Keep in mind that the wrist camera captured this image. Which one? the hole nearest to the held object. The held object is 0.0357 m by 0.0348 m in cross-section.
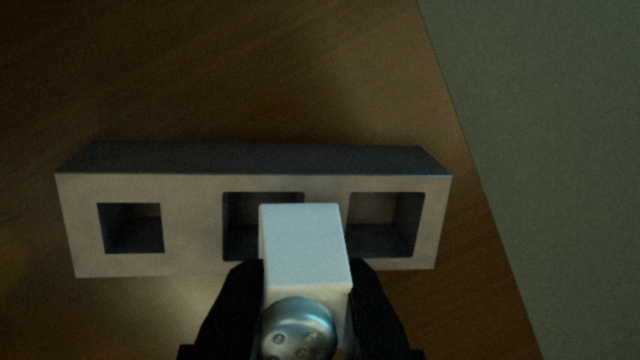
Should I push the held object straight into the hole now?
Not yet. Shift the held object 0.015 m left and 0.006 m to the near side. Then push it straight in.

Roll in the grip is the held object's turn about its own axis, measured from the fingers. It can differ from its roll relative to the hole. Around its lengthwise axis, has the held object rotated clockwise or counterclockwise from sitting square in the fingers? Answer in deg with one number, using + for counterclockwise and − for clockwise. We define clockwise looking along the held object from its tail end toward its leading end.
1

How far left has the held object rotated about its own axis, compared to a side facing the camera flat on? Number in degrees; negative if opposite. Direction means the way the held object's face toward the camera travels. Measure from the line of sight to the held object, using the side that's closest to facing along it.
-6
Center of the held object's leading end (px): x=297, y=236
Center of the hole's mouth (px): x=262, y=227
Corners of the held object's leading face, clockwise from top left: x=256, y=202, x=337, y=201, x=333, y=267, x=258, y=269
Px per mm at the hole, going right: 2.2
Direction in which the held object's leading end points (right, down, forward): [-0.10, -0.40, 0.91]
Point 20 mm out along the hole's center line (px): x=262, y=252
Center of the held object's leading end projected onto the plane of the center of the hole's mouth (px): x=297, y=235
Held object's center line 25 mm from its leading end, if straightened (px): x=301, y=268
